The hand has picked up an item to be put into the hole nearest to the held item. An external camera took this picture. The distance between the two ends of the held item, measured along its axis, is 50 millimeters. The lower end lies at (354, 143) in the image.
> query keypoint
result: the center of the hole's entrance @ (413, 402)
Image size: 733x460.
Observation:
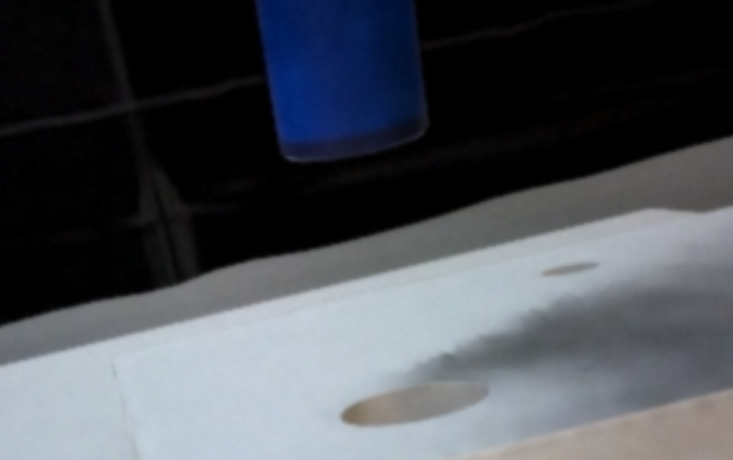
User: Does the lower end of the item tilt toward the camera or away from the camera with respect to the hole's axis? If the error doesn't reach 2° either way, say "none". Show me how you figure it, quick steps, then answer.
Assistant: If it were straight, the item would be seen about 88° from end-on
It's seen about 80° from end-on
Its rear end leans 88 - 80 = 8° toward the camera, so its lower end points away from the camera
Answer: Away
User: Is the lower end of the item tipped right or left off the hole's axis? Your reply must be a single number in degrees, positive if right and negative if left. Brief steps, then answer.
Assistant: Lower end at (354, 143)
10 mm back along its center line: (340, 49)
If it were straight, that would be at (337, 49)
The difference has a component of 3.3 px right
At about 9.48 px/mm, that's 3.3 / 9.48 = 0.3 mm
Its rear end leans asin(0.3 / 10) = 2° that way, so its lower end points left
Answer: -2
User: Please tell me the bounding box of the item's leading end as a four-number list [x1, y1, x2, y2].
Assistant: [282, 124, 428, 163]
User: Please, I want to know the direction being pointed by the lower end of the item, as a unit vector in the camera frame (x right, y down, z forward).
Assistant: [0.20, 0.90, 0.39]
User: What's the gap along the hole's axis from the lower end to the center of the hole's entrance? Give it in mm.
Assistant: 29.6 mm
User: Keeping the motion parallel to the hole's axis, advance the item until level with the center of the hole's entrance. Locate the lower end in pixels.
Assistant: (401, 399)
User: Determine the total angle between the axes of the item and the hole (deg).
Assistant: 8°
